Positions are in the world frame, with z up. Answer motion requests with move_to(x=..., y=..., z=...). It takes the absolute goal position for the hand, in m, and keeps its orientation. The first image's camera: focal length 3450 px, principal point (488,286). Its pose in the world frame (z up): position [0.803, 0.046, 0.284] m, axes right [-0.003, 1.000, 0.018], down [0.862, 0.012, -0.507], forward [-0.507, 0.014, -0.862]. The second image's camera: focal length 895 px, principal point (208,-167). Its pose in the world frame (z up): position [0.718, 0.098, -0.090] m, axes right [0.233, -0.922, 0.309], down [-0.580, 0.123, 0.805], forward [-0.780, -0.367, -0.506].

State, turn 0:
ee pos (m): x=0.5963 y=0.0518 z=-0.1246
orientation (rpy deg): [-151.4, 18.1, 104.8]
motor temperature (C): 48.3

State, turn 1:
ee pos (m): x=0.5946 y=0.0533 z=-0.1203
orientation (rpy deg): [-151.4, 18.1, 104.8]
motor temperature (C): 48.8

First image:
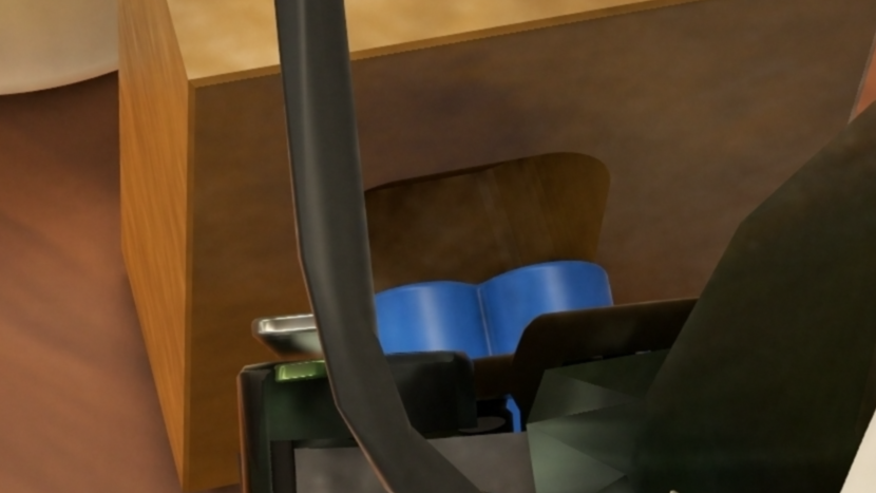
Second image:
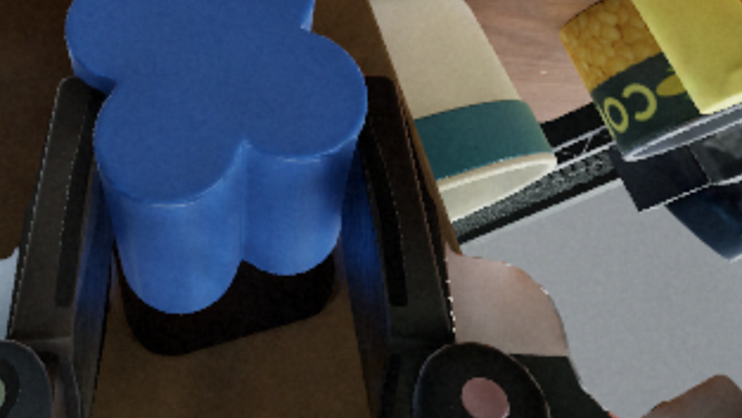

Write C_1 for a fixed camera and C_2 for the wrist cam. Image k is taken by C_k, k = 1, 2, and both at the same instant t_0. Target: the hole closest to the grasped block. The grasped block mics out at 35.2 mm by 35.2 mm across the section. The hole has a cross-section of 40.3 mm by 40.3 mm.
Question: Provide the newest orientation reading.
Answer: [-151.4, 18.1, 104.8]

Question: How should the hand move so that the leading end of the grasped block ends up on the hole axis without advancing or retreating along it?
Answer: move_to(x=0.5944, y=0.0539, z=-0.1185)
